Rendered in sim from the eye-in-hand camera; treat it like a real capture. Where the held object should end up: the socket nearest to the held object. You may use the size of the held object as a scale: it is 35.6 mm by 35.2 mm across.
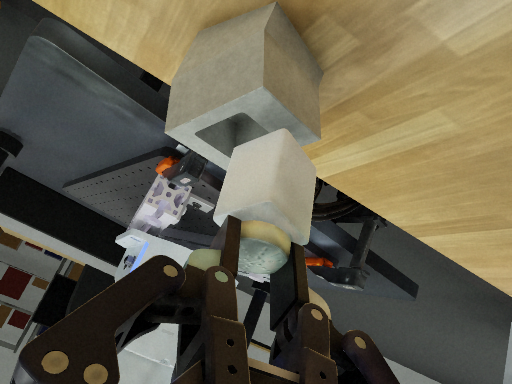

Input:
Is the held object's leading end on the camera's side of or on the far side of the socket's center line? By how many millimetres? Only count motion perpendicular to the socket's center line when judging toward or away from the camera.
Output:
camera's side, 8.8 mm
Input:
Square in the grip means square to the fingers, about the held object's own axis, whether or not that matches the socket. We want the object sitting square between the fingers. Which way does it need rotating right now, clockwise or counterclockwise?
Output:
It needs rotating counterclockwise, by 30°.
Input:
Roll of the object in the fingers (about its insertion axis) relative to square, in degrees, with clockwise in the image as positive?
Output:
30°
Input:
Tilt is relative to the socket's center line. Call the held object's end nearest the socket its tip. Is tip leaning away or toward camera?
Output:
away
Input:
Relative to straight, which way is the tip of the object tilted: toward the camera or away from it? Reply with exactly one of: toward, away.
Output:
away
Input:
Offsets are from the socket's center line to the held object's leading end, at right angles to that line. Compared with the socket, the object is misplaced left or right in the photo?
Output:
Right
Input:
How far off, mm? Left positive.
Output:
-22.1 mm
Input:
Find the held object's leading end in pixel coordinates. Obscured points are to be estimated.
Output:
[275, 157]
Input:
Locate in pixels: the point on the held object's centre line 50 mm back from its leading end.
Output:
[260, 230]
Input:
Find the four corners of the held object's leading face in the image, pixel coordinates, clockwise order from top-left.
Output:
[232, 146], [286, 124], [319, 169], [267, 185]
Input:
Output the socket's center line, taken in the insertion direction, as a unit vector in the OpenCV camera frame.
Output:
[0.02, -0.90, 0.44]
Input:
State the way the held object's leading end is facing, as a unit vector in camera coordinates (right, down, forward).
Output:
[0.18, -0.75, 0.63]
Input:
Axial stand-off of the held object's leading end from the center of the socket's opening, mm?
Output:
17.9 mm
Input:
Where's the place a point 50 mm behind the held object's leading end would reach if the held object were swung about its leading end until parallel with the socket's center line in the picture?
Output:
[275, 243]
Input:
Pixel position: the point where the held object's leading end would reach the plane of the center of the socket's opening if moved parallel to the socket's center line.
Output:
[275, 131]
